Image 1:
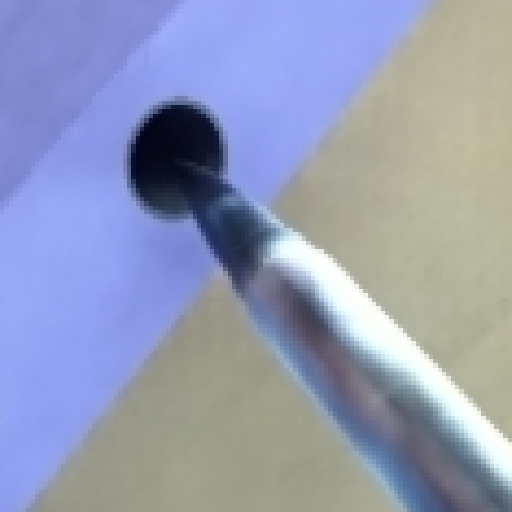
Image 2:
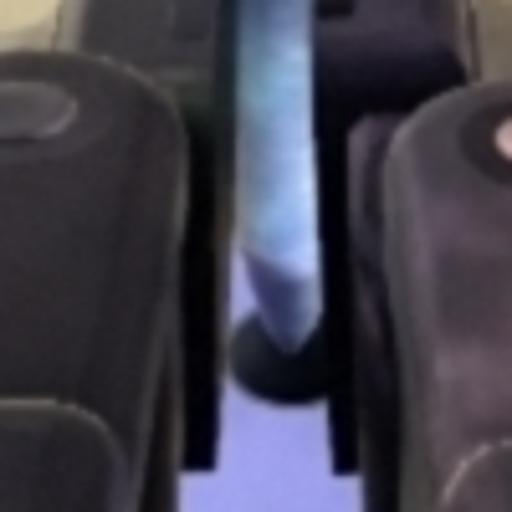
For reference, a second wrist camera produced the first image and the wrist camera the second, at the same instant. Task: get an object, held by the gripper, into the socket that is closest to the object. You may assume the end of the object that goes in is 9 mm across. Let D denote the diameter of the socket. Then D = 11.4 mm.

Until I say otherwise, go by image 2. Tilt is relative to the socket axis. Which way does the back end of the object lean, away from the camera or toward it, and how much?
Toward the camera, 19 degrees.
